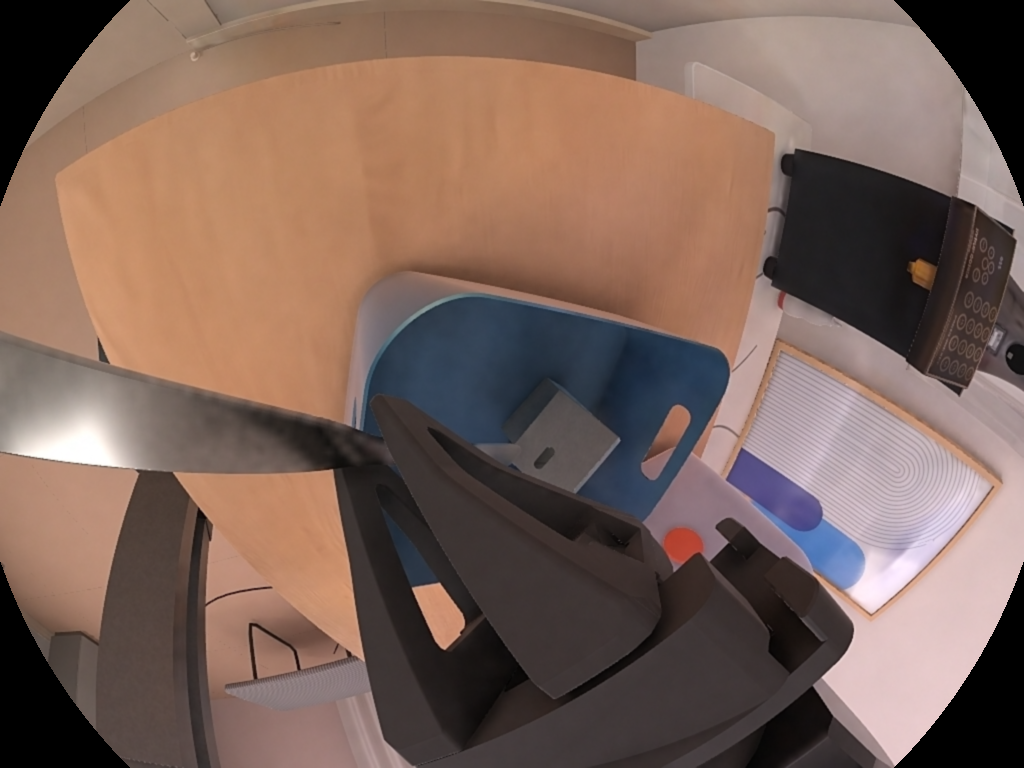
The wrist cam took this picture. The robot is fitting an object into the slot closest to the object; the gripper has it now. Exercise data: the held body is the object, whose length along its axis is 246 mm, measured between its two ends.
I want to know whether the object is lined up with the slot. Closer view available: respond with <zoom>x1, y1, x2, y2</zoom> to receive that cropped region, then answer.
<zoom>480, 400, 590, 510</zoom>
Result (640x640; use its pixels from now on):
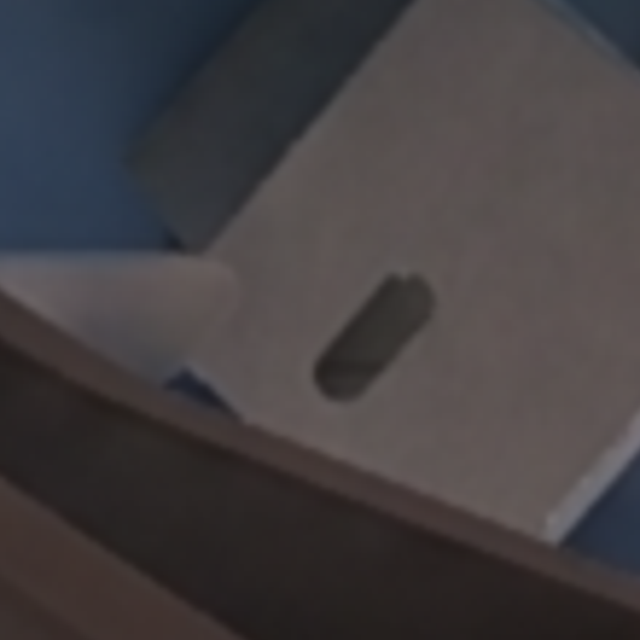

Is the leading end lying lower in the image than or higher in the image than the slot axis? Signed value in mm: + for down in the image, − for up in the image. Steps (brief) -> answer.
Leading end at (202, 326), slot at (373, 337)
Gap along the axis ≈ 33.9 mm
Pushed straight in, it lands at (297, 331)
Its miss has a component of 6.9 px up in the image
Scale that way ≈ 9.45 px/mm
Offset = 6.9 / 9.45 = 0.7 mm
So: -0.7

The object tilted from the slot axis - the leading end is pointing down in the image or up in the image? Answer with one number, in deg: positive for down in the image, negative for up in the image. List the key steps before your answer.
Leading end at (202, 326)
30 mm back along its center line: (82, 324)
If it were straight, that would be at (87, 320)
The difference has a component of 4.4 px down in the image
At about 12.77 px/mm, that's 4.4 / 12.77 = 0.3 mm
Its rear end leans asin(0.3 / 30) = 1° that way, so its leading end points up in the image
So: -1

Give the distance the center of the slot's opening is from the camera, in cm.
22.9 cm

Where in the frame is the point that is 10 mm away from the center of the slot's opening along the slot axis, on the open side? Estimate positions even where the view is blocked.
(351, 336)

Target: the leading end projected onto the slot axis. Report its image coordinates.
(290, 334)

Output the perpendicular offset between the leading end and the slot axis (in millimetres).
8.3 mm
